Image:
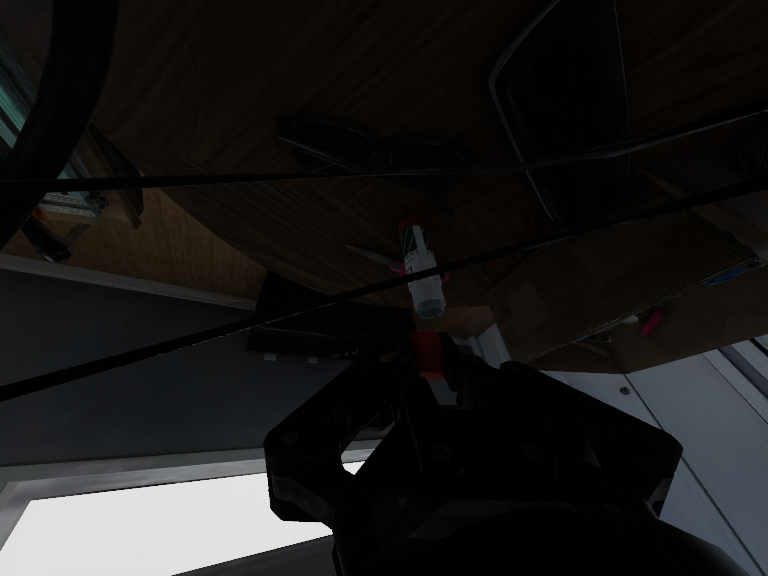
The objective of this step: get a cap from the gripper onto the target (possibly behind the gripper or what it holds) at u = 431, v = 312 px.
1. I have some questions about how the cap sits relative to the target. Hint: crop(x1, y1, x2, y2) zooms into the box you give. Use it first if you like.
crop(360, 280, 490, 410)
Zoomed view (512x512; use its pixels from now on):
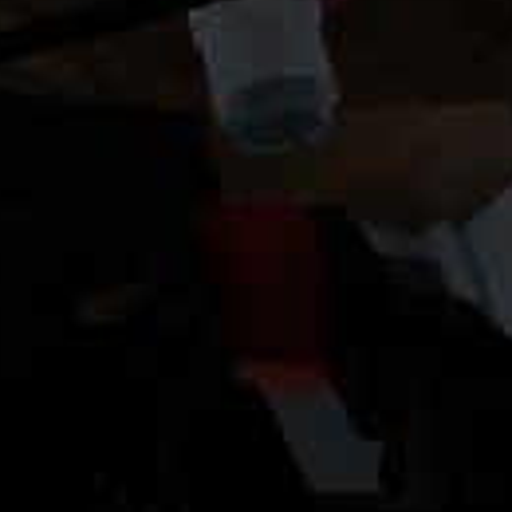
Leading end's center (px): x=244, y=231
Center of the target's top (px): x=280, y=128
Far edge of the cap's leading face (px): x=251, y=259
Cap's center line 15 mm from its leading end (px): x=252, y=313
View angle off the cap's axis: 66 deg
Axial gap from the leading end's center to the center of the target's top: 18.2 mm
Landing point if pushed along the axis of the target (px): x=227, y=144
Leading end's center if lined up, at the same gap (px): x=301, y=217
